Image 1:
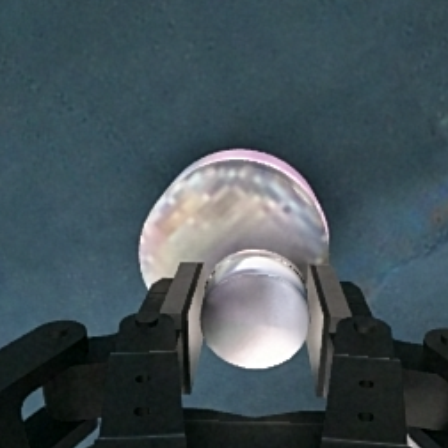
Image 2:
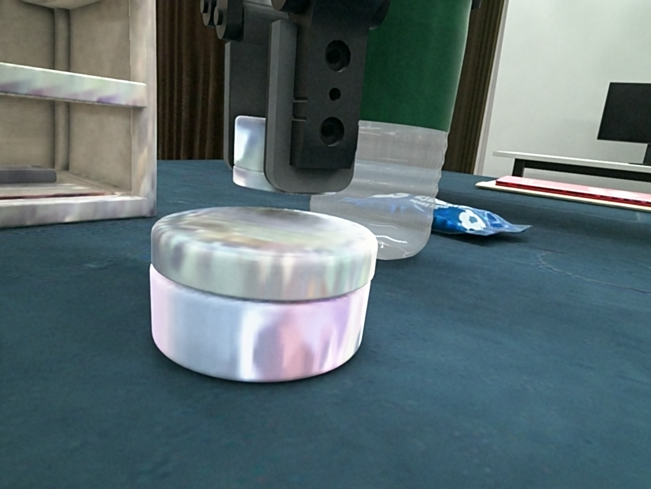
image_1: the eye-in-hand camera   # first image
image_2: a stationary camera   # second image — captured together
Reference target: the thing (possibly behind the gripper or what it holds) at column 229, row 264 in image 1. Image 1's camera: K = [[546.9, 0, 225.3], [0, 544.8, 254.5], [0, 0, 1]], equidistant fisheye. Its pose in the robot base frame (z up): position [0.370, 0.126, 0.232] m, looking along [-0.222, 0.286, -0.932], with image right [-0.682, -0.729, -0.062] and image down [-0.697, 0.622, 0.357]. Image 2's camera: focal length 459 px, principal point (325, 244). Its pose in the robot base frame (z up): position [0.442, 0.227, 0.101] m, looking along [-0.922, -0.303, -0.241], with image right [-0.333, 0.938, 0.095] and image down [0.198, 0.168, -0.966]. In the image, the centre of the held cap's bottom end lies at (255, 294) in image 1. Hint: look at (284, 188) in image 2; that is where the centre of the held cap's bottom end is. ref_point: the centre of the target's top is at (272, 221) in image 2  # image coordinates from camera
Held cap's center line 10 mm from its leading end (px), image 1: (255, 308)
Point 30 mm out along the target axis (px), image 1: (223, 307)
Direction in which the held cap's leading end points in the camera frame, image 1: [0.07, -0.35, 0.93]
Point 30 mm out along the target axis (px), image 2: (280, 107)
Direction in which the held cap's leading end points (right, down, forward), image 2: [-0.09, 0.96, 0.25]
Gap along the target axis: 7.8 mm
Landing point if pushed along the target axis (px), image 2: (282, 215)
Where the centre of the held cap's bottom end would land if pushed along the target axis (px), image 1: (256, 283)
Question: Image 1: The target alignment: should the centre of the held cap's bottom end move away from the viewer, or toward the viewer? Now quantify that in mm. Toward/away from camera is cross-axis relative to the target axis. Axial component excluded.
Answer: 5.9 mm toward
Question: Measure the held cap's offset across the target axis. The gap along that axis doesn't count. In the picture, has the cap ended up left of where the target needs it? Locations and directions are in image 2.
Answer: No
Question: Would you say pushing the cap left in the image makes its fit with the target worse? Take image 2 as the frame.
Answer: No
